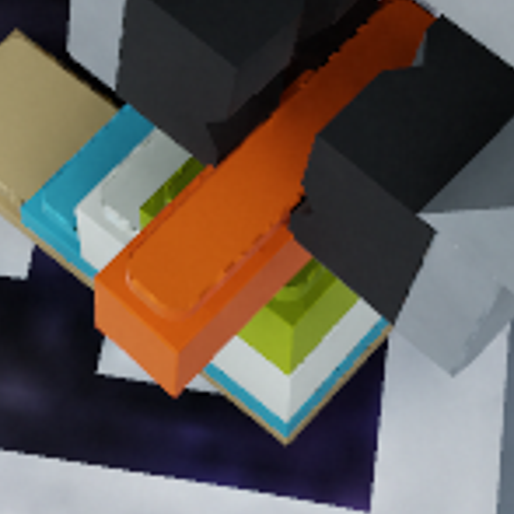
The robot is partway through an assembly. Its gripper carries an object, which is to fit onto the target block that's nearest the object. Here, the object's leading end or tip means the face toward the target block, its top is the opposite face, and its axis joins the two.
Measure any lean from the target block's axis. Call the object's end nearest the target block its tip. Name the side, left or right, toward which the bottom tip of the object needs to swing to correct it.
right
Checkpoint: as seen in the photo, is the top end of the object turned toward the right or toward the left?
right
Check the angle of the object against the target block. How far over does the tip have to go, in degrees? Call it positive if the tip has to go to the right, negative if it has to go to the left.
+3°
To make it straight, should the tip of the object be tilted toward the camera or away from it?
The tip should be tilted 4° toward the camera.
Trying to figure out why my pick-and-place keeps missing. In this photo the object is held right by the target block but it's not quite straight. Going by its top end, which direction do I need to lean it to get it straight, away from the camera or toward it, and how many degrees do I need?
Away from the camera, 4°
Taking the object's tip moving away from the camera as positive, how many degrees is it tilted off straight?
4°
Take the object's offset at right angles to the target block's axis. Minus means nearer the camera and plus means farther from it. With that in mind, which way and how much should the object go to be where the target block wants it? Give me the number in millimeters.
+6.0 mm
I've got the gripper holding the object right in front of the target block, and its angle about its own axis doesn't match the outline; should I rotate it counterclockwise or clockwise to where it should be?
Rotate it 2° counterclockwise.
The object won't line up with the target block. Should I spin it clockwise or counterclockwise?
Spin it 2° counterclockwise.
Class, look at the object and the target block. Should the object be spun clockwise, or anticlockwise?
anticlockwise
